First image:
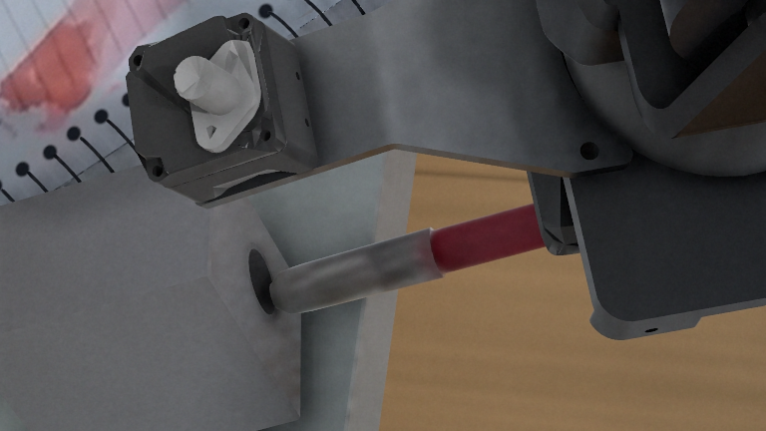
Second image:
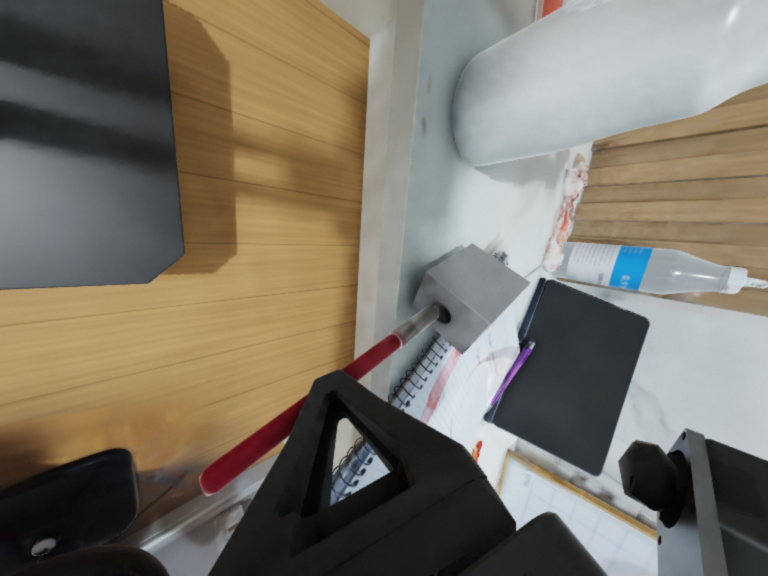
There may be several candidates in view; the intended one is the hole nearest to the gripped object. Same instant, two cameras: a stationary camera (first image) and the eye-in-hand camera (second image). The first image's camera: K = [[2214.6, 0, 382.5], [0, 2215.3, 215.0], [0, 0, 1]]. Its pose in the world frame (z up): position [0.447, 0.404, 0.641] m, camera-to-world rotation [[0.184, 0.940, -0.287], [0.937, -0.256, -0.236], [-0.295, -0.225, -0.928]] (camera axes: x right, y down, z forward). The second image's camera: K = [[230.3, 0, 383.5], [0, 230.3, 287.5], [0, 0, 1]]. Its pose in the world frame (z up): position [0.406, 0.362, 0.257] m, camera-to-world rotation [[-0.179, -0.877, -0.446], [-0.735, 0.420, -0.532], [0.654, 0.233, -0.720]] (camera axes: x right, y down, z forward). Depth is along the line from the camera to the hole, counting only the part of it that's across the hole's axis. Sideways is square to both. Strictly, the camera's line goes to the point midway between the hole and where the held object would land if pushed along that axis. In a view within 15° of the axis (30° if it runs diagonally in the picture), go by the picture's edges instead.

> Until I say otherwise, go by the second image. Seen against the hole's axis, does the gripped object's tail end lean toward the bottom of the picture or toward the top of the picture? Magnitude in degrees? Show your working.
Leading end at (436, 309)
50 mm back along its center line: (385, 348)
If it were straight, that would be at (385, 348)
The difference has a component of 0.5 px toward the top of the picture
At about 1.69 px/mm, that's 0.5 / 1.69 = 0.3 mm
Its tail end leans asin(0.3 / 50) = 0° that way
Answer: 0°

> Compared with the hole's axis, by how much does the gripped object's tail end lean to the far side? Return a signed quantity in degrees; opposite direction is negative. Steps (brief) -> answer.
If it were straight, the gripped object would be seen about 50° from end-on
It's seen about 51° from end-on
Its tail end leans 51 - 50 = 1° to the far side, so its leading end points to the near side
Answer: 1

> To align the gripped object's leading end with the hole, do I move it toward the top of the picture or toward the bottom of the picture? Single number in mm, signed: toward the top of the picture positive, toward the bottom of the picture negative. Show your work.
Leading end at (436, 309), hole at (441, 314)
Gap along the axis ≈ 0.7 mm
Pushed straight in, it lands at (437, 308)
Its miss has a component of 6.7 px toward the top of the picture
Scale that way ≈ 1.43 px/mm
Offset = 6.7 / 1.43 = 4.7 mm
Answer: -4.7

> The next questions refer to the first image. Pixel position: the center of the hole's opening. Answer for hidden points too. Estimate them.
(261, 281)

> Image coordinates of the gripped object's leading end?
(272, 296)

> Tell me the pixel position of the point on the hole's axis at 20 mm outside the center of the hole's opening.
(342, 259)

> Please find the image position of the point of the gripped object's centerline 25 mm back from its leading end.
(373, 269)

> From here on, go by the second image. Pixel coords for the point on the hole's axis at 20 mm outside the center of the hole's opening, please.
(423, 328)

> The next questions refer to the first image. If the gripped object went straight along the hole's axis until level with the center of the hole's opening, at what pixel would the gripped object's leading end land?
(269, 297)

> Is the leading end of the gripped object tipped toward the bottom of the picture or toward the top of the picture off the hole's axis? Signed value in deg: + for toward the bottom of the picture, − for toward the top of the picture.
0
